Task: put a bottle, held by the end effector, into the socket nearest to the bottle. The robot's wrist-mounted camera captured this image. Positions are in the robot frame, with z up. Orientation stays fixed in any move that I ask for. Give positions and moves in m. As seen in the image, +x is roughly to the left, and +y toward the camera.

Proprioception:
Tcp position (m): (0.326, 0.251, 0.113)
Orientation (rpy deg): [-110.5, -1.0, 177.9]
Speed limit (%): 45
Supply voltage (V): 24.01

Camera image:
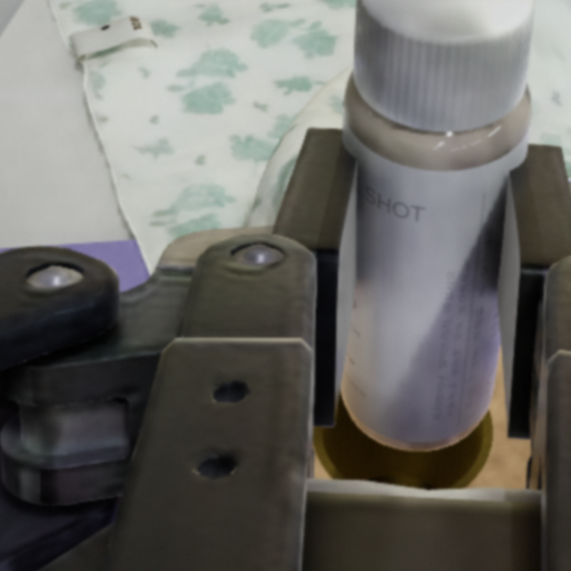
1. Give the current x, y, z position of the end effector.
(0.326, 0.251, 0.113)
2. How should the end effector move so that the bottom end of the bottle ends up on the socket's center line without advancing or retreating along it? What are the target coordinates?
(0.327, 0.248, 0.113)
